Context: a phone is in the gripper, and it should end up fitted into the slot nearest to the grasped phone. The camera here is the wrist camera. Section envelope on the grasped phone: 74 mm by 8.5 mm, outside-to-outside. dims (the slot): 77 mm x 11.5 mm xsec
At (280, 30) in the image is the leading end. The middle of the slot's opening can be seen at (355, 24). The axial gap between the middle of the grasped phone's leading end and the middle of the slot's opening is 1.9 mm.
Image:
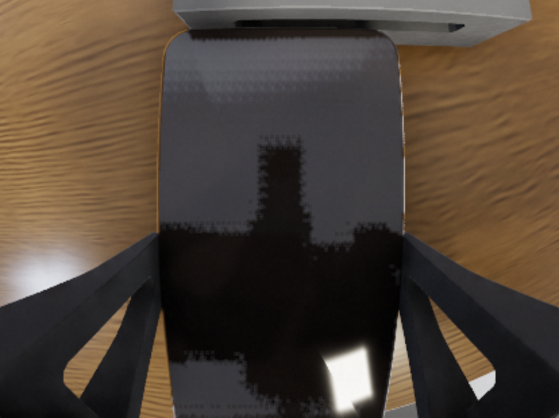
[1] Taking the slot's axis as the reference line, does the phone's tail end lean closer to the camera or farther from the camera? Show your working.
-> If it were straight, the phone would be seen about 74° from end-on
It's seen about 69° from end-on
Its tail end leans 74 - 69 = 5° closer to the camera, so its leading end points farther from the camera
Answer: Closer
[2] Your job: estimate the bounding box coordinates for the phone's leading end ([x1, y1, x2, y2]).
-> [180, 25, 383, 36]
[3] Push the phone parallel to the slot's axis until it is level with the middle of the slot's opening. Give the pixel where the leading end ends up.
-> (280, 24)
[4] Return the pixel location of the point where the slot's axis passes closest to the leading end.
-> (355, 30)
